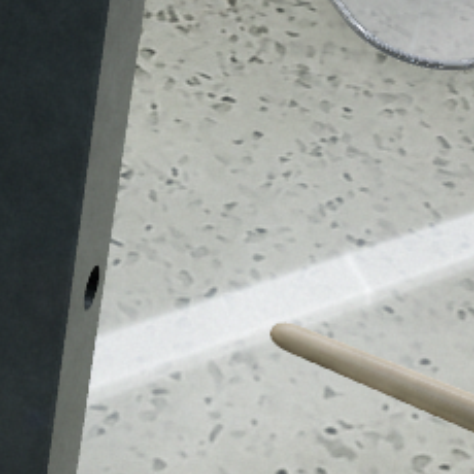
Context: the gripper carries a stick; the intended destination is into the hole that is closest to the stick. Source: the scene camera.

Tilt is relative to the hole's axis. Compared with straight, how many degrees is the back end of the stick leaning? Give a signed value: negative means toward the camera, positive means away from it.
-5°

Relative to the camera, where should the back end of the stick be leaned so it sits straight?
Away from the camera

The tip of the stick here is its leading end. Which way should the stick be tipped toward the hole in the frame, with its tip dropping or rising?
dropping

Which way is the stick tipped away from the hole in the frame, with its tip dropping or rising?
rising

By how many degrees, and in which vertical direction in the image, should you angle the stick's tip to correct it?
7° down

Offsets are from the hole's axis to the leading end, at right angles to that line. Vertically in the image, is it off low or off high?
High

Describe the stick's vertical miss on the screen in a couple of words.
Too far up

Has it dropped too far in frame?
No
